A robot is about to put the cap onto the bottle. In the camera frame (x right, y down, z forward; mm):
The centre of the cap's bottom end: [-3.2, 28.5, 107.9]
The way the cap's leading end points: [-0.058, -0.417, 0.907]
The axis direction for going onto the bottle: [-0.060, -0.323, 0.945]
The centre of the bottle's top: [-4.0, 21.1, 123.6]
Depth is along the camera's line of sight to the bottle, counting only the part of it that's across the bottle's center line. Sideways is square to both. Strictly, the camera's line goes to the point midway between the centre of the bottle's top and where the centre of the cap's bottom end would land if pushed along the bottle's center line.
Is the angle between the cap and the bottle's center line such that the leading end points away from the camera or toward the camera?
toward
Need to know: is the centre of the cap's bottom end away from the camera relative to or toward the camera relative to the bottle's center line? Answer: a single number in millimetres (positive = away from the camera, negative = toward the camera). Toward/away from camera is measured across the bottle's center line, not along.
1.9
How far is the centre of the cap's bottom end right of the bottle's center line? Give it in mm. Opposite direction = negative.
-0.4
